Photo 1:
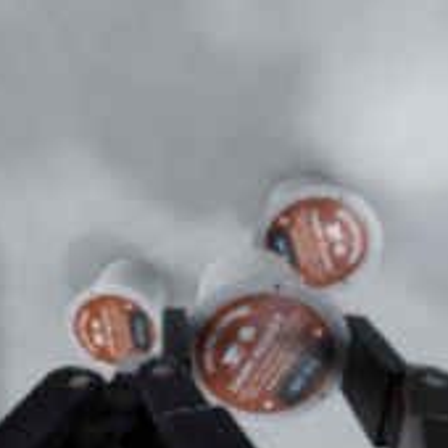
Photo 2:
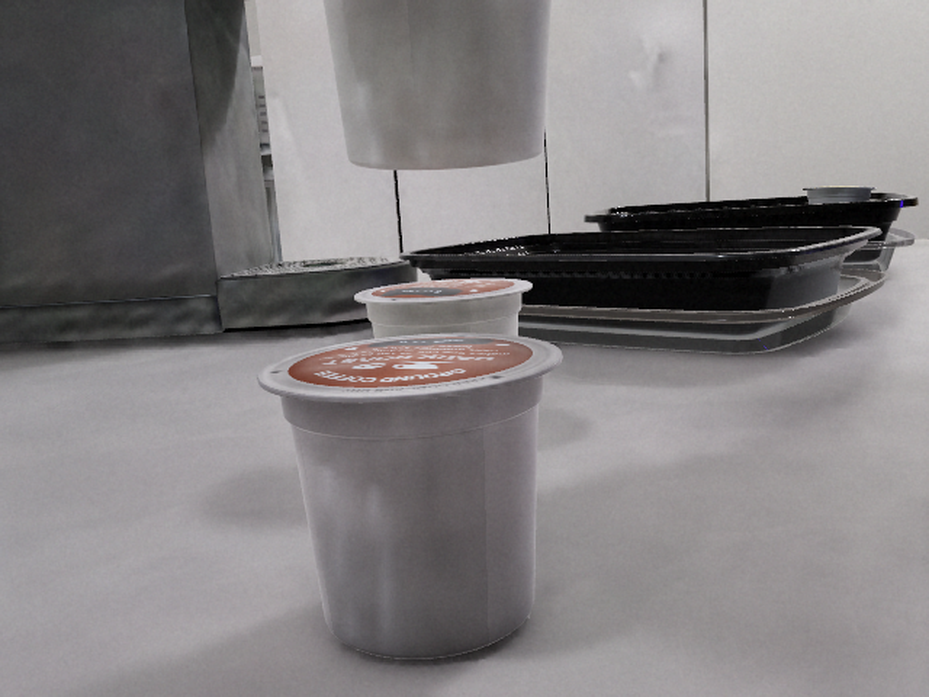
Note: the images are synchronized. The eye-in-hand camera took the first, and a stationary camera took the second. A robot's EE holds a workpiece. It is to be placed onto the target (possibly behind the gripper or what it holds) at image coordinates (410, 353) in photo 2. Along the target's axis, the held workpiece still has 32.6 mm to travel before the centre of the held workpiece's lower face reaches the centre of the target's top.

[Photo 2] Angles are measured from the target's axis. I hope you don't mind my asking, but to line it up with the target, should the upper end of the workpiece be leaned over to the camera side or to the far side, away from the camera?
Far side

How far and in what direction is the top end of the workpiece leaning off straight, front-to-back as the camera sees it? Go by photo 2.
9° toward the camera

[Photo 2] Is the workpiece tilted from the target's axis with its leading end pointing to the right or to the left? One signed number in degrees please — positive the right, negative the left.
-1

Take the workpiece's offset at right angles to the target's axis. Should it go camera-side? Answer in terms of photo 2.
Yes.

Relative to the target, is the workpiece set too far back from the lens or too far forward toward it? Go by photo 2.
Too far back from the lens, 25.0 mm.
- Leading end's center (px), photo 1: [248, 294]
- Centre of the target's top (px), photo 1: [315, 245]
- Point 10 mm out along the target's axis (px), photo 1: [317, 255]
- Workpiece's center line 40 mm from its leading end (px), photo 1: [261, 347]
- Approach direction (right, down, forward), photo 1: [0.22, -0.44, 0.87]
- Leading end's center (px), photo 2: [446, 157]
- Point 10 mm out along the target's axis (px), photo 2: [405, 294]
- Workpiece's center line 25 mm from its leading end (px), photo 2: [438, 17]
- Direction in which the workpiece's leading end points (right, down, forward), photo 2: [0.05, 0.94, 0.33]
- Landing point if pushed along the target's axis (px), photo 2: [457, 326]
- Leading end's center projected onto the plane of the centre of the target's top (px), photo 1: [250, 256]

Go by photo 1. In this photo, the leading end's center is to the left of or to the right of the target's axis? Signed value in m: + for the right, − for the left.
-0.0263

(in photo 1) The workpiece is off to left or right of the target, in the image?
Left
